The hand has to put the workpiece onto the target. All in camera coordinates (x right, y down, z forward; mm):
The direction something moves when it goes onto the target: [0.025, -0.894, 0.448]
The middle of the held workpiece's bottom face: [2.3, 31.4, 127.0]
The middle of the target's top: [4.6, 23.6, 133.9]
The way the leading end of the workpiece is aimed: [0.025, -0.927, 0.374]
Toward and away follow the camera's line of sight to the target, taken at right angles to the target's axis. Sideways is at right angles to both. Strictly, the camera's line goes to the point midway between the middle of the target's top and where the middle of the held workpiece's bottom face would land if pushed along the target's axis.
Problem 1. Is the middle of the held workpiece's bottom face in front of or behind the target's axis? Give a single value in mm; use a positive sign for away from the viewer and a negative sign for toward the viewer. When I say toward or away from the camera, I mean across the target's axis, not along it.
-2.7
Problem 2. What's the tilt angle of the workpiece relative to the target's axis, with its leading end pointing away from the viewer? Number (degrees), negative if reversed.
-5
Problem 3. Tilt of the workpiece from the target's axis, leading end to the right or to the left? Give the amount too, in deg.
0 deg
